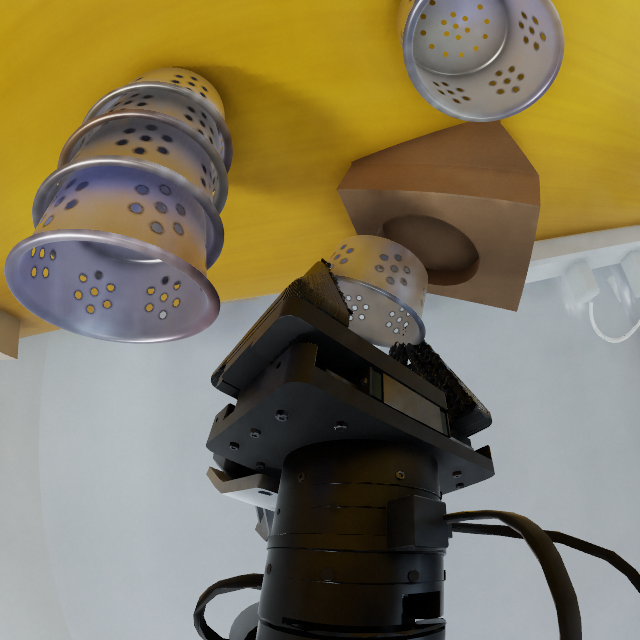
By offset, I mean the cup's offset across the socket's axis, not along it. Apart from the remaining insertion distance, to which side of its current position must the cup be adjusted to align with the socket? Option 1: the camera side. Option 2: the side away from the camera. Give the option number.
1
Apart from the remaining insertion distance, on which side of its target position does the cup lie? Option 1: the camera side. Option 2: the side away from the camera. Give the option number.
2
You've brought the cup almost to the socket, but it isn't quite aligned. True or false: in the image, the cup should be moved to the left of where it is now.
False
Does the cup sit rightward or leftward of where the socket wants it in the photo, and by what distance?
Leftward, 23.2 mm
